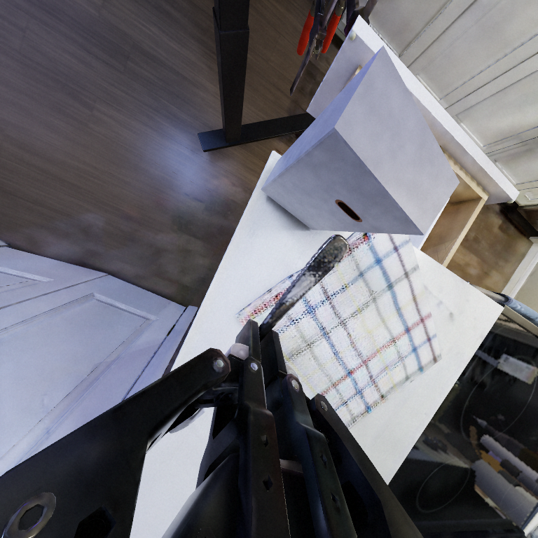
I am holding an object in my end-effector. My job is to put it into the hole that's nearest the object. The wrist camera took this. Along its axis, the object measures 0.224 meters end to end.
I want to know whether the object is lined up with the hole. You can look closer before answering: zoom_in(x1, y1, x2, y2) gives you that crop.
zoom_in(240, 190, 420, 370)
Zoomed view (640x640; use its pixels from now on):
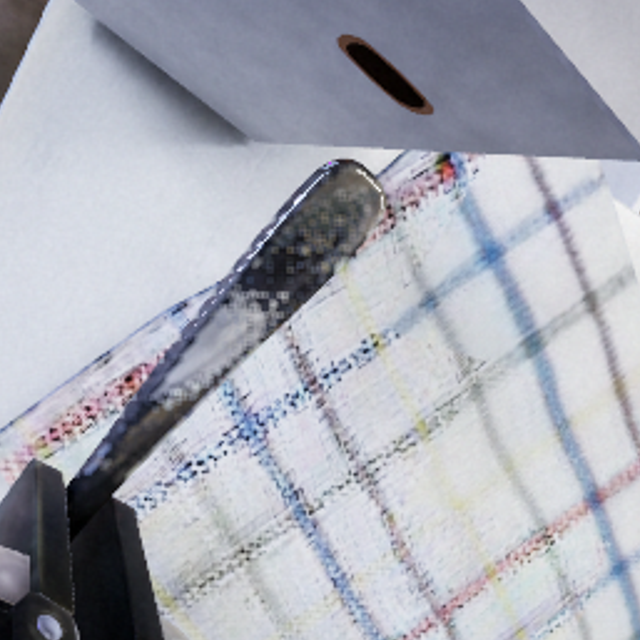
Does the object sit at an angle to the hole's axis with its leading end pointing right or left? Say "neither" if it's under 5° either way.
Right
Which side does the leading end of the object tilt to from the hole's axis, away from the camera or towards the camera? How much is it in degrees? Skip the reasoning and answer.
4° towards
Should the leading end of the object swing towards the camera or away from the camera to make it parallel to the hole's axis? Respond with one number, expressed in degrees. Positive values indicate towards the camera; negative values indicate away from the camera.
-4
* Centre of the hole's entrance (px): [385, 76]
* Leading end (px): [371, 172]
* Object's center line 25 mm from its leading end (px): [281, 272]
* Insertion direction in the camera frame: [0.52, -0.85, -0.07]
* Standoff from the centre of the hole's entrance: 17 mm
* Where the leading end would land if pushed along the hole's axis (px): [421, 94]
